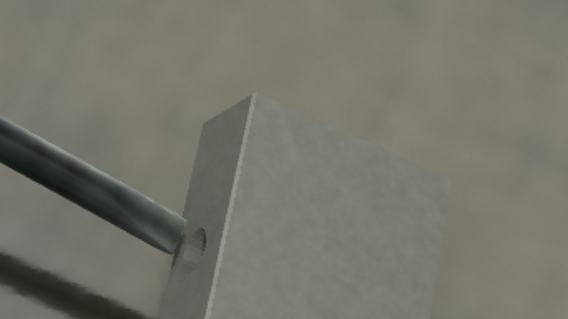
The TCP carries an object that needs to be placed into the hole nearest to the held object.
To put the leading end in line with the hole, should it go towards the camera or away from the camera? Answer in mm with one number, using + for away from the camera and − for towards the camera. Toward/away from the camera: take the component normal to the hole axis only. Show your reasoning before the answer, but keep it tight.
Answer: Leading end at [180, 238], hole at [194, 251]
Gap along the axis ≈ 3.5 mm
Pushed straight in, it lands at [201, 247]
Its miss has a component of 5.6 px towards the camera
Scale that way ≈ 2.79 px/mm
Offset = 5.6 / 2.79 = 2.0 mm
=> 2.0

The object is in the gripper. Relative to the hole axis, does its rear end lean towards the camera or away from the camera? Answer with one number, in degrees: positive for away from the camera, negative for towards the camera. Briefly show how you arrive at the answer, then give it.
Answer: If it were straight, the object would be seen about 68° from end-on
It's seen about 80° from end-on
Its rear end leans 80 - 68 = 12° away from the camera, so its leading end points towards the camera
=> 12
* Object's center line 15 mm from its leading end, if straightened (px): [86, 199]
